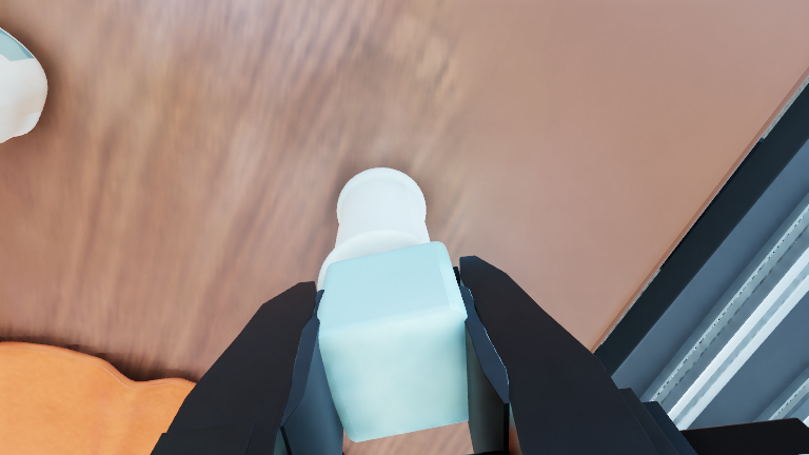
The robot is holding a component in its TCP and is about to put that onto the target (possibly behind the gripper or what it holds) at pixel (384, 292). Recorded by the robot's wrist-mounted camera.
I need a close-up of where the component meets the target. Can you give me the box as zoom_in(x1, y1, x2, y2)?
zoom_in(240, 140, 540, 440)
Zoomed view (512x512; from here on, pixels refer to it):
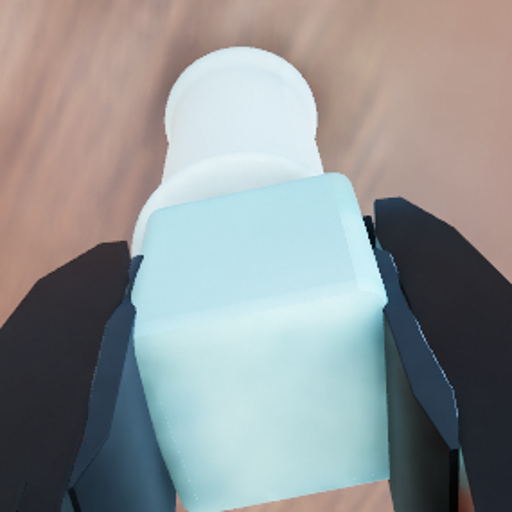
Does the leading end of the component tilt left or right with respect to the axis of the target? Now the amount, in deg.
0.4 degrees right
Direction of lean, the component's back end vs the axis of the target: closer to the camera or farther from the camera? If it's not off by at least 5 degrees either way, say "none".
none
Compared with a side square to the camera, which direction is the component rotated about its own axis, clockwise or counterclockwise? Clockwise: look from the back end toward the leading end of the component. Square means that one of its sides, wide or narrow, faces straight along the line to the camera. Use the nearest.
Counterclockwise
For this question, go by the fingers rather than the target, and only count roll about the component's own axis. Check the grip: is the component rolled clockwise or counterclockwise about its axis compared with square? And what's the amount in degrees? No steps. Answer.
6.4 degrees counterclockwise
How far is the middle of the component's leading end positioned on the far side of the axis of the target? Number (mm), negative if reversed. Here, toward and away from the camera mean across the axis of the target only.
0
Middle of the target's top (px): (246,259)
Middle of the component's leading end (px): (266,268)
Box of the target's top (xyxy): [131, 156, 359, 350]
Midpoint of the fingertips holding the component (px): (268,297)
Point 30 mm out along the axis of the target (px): (253,439)
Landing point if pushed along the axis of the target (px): (265,259)
